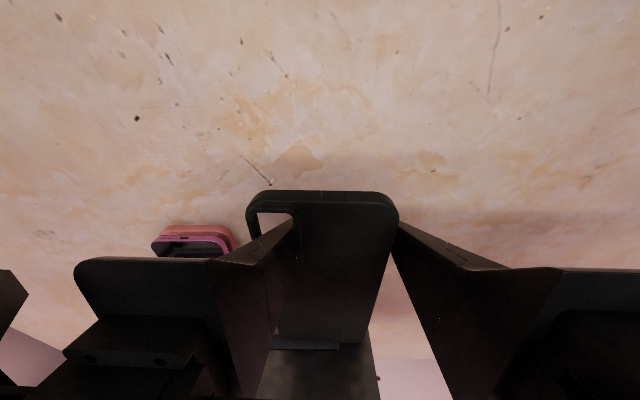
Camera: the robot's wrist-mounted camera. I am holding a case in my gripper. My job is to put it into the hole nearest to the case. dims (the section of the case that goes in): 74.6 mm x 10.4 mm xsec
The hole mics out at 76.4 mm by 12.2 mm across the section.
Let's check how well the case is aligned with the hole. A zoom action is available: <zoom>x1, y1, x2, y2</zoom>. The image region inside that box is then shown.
<zoom>250, 190, 460, 400</zoom>
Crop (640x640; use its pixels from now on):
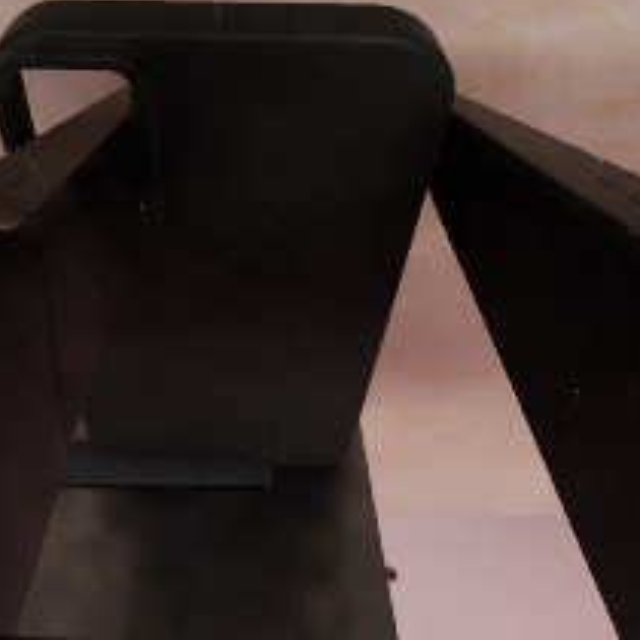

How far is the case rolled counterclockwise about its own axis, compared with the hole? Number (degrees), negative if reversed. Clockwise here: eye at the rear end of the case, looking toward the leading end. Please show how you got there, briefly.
Across its leading end, its midline runs from [116, 437] to [321, 447]
Matched to the hole, that would run from [116, 441] to [321, 444]
So it's rolled about 2° clockwise
So: -2

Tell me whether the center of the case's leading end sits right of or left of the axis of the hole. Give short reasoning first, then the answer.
Leading end at [218, 442], hole at [140, 463]
Gap along the axis ≈ 5.0 mm
Pushed straight in, it lands at [218, 449]
Its miss has a component of 79.6 px right
Scale that way ≈ 3.41 px/mm
Offset = 79.6 / 3.41 = 23.3 mm
So: Right

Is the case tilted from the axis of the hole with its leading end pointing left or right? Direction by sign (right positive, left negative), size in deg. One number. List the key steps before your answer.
Leading end at [218, 442]
50 mm back along its center line: [218, 355]
If it were straight, that would be at [213, 356]
The difference has a component of 5.2 px right
At about 4.04 px/mm, that's 5.2 / 4.04 = 1.3 mm
Its rear end leans asin(1.3 / 50) = 1° that way, so its leading end points left
So: -1
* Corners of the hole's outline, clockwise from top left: [20, 439], [268, 440], [270, 489], [7, 487]
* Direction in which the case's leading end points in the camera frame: [0.01, 0.83, 0.55]
